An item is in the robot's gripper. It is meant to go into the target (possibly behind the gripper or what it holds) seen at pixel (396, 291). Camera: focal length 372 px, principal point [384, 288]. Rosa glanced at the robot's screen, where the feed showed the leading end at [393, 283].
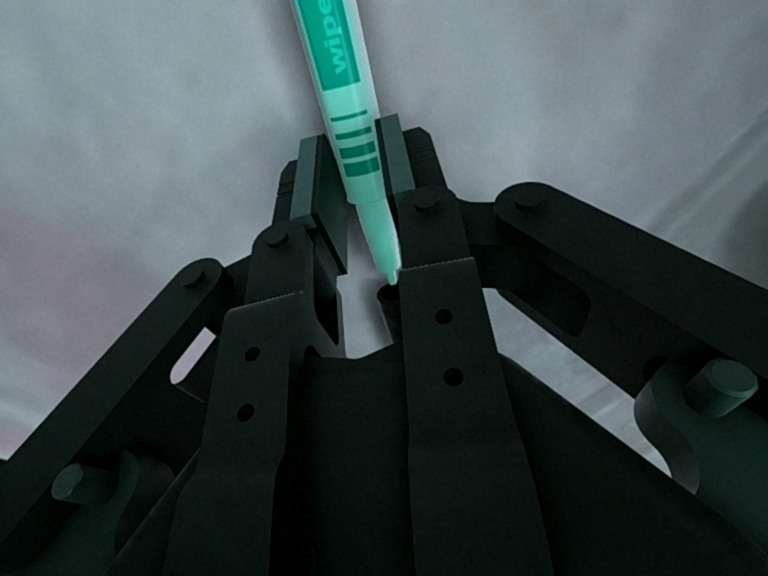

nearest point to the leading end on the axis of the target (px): [393, 280]
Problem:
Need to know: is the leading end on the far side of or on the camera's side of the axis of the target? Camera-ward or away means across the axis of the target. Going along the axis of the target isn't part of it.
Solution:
camera's side
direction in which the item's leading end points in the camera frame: [0.21, 0.81, 0.55]
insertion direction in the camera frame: [0.22, 0.81, 0.54]
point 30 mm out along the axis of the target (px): [378, 223]
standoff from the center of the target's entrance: 5.1 mm
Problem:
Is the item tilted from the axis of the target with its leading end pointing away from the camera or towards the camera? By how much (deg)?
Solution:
1° away
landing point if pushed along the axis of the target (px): [395, 294]
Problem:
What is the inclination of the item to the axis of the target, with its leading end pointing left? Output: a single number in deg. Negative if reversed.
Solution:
0
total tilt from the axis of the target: 1°
